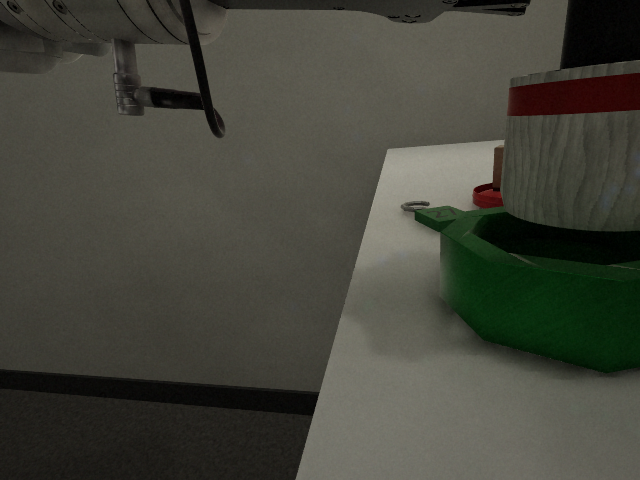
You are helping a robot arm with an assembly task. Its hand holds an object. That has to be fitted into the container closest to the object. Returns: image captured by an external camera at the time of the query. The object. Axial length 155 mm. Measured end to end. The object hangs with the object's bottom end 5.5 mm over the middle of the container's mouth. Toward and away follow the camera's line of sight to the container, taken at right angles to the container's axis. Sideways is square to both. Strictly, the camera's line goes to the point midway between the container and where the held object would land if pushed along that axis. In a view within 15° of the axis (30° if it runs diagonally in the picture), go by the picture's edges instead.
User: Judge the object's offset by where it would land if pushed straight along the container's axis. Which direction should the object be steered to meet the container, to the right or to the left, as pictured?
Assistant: It should be steered to the left.

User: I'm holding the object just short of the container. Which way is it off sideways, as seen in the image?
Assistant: Right.

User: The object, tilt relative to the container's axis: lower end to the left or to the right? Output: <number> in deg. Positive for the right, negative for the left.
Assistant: -1

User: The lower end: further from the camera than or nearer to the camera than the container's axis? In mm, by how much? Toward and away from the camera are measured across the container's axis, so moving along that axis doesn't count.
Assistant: 8 mm further

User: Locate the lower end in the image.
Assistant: (580, 210)

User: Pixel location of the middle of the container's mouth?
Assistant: (563, 230)

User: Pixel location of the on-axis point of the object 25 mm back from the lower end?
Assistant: (592, 137)

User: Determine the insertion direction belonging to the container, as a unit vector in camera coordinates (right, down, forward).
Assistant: [0.10, 0.94, 0.32]

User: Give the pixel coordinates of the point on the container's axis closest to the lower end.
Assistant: (565, 215)

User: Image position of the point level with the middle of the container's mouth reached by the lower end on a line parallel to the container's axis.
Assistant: (578, 225)
